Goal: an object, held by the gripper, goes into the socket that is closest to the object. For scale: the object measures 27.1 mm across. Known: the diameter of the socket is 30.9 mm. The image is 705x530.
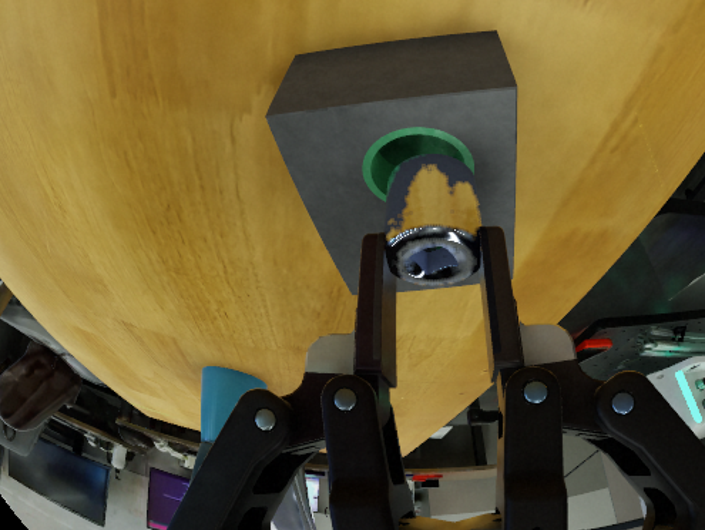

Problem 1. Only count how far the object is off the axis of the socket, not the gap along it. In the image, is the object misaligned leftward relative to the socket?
No

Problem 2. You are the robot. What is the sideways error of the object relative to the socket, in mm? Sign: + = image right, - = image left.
+4 mm

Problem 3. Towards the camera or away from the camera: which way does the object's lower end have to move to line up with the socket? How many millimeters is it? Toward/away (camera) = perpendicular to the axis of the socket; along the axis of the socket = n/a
2 mm away

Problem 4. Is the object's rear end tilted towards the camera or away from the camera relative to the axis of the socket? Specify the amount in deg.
0.2° towards

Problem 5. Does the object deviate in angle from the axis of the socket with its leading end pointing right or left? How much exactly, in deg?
1.2° right
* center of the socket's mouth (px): (418,172)
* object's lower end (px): (431,186)
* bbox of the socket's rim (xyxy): [370, 134, 466, 204]
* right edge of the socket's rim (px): (466,170)
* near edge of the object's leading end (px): (431,152)
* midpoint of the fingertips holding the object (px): (434,247)
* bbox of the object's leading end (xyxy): [387, 152, 475, 215]
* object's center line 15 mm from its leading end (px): (432,224)
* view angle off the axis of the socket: 43.5°
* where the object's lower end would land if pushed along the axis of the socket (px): (430,168)
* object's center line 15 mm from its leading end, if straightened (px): (434,224)
